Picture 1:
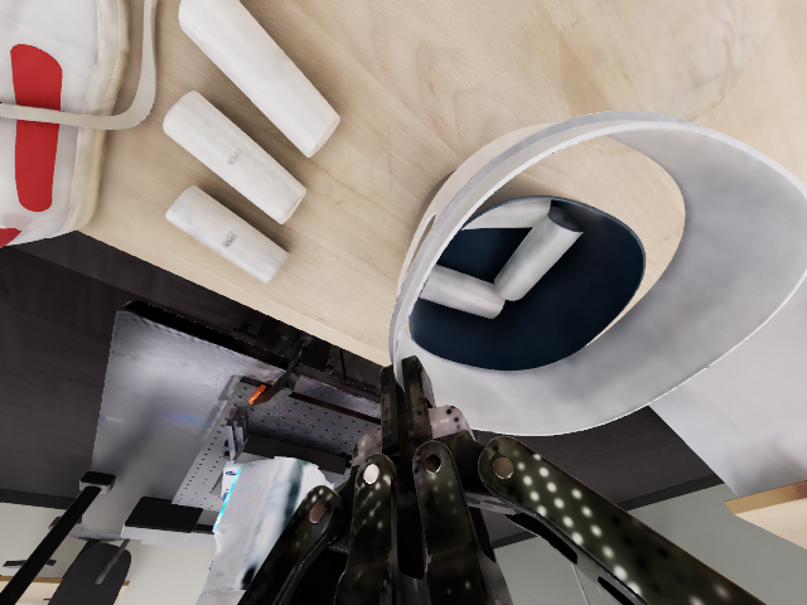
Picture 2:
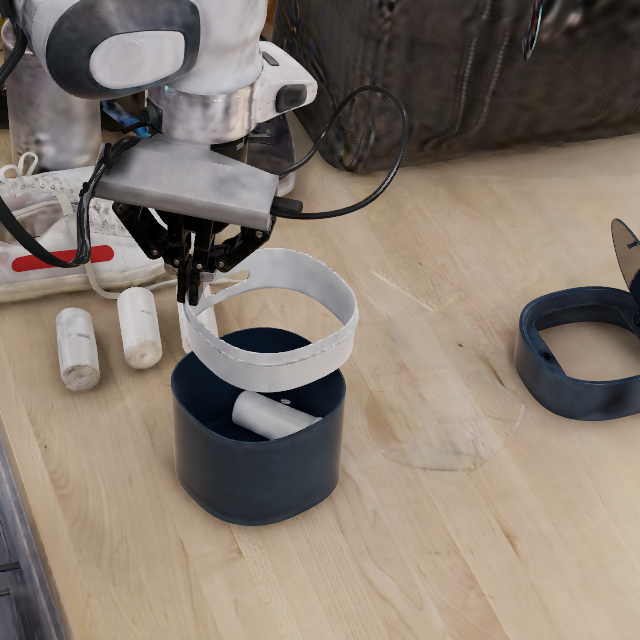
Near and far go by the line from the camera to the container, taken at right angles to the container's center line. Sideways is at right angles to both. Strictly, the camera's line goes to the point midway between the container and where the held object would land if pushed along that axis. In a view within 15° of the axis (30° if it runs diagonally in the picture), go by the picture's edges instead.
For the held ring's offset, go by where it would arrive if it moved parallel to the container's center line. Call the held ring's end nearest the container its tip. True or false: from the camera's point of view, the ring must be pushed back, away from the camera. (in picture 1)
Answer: True
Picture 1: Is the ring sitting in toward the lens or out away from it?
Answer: in
